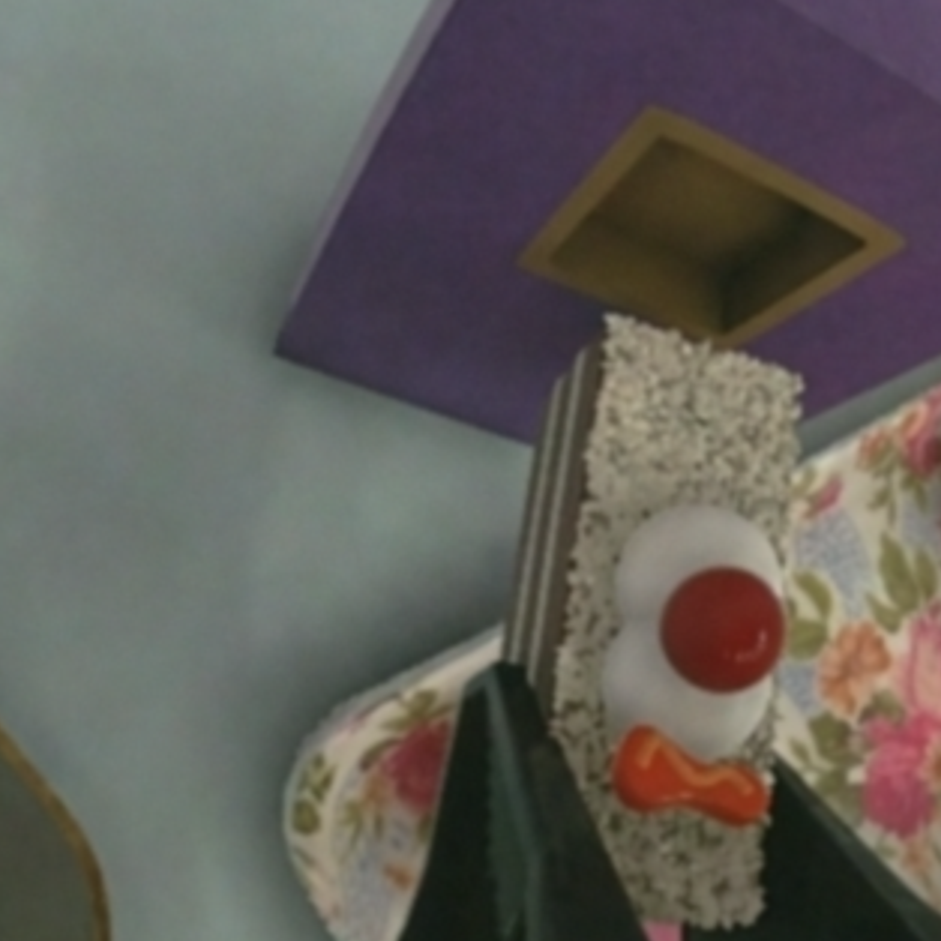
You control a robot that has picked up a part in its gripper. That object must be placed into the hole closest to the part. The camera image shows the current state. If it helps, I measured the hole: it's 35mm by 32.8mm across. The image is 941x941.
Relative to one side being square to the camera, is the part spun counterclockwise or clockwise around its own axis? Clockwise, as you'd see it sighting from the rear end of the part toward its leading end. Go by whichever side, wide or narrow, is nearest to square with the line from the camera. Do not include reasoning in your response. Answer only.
clockwise
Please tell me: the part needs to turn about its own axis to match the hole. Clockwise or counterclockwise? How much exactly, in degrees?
7° clockwise
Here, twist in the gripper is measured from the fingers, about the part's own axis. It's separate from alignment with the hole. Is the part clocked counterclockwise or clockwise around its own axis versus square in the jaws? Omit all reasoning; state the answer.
counterclockwise
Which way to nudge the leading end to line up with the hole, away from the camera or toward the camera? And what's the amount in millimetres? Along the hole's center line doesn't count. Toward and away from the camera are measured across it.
14 mm toward
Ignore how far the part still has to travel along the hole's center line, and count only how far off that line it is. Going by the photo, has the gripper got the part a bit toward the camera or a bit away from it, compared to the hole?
A bit away from the camera, 14 mm.
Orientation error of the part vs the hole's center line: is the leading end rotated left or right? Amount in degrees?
2° left
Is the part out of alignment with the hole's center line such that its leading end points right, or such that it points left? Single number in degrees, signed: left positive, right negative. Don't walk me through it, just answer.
2
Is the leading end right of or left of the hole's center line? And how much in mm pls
2 mm left
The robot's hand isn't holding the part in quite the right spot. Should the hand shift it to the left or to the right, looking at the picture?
It should shift it to the right.
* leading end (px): (663, 382)
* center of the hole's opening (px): (698, 249)
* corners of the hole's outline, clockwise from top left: (663, 132), (873, 241), (724, 337), (538, 259)
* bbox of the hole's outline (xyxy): [538, 132, 873, 337]
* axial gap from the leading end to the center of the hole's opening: 14 mm
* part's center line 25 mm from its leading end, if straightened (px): (639, 550)
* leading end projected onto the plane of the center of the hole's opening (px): (675, 299)
